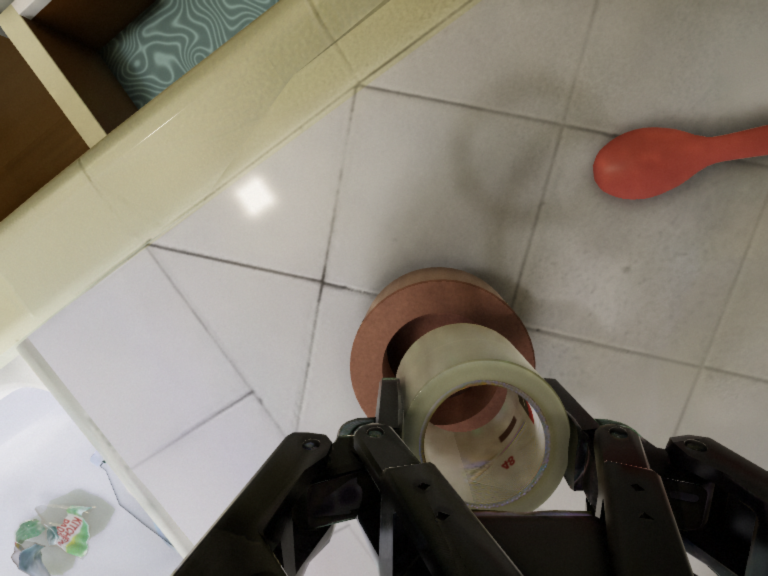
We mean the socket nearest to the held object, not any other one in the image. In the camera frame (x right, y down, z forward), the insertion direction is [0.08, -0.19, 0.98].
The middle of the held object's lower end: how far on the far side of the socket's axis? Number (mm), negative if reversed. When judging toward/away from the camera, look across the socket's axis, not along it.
-0.6
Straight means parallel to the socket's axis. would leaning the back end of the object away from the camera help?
yes
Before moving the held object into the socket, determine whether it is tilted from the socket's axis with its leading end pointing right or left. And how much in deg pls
left, 4°
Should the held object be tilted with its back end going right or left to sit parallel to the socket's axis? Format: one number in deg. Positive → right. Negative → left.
-4
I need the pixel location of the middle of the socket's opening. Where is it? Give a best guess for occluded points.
(441, 370)
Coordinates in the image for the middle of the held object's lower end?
(460, 387)
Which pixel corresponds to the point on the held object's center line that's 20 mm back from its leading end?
(469, 407)
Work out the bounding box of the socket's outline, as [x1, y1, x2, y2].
[382, 312, 500, 425]
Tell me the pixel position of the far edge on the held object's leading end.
(471, 449)
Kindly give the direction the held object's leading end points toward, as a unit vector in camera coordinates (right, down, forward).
[0.02, -0.14, 0.99]
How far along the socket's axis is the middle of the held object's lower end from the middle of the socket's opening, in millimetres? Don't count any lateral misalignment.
24.2 mm
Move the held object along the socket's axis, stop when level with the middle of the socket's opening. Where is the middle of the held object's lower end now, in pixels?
(456, 367)
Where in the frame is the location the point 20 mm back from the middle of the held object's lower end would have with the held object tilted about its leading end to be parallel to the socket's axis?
(465, 409)
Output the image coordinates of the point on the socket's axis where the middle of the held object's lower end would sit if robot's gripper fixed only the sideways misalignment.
(443, 391)
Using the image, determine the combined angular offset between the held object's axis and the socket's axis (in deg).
4°
